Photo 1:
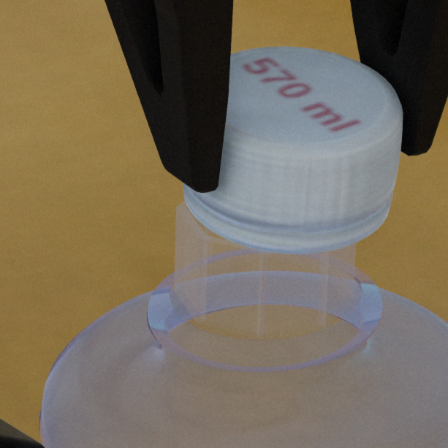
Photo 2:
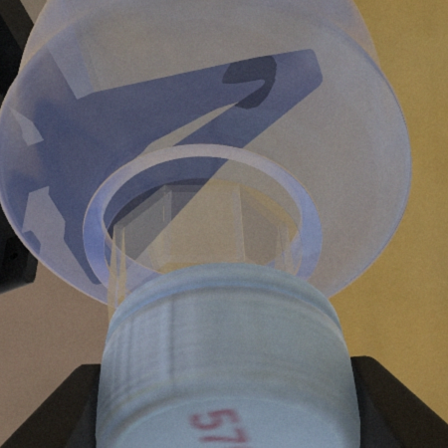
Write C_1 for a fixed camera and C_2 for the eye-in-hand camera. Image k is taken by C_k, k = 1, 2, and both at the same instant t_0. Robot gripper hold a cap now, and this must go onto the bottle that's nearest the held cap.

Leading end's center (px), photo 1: (286, 198)
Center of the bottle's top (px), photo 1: (266, 210)
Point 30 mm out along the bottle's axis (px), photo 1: (272, 33)
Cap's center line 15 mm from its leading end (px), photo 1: (293, 115)
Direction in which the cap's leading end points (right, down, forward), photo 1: [-0.06, 0.85, 0.52]
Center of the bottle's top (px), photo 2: (202, 323)
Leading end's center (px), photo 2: (223, 337)
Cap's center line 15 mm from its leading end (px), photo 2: (228, 435)
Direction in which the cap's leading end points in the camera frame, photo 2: [-0.02, -0.67, 0.74]
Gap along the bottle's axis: 1.9 mm
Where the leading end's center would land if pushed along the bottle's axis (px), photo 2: (223, 326)
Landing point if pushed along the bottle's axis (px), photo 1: (286, 209)
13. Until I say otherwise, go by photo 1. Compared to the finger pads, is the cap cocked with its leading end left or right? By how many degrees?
0°
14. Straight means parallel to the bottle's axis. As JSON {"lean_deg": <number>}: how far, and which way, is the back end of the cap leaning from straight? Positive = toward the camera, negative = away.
{"lean_deg": 5}
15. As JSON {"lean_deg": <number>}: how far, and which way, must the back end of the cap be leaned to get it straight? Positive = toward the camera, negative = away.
{"lean_deg": -5}
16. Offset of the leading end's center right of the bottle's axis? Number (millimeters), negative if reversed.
3.0
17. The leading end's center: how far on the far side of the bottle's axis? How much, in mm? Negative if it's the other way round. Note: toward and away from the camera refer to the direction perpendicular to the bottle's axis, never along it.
0.5
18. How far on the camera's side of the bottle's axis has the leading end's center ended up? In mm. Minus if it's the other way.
-0.5
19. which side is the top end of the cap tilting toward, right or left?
right
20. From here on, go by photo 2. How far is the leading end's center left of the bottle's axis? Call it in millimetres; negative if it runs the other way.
-2.9
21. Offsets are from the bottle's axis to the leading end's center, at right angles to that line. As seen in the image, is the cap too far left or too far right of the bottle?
Too far right
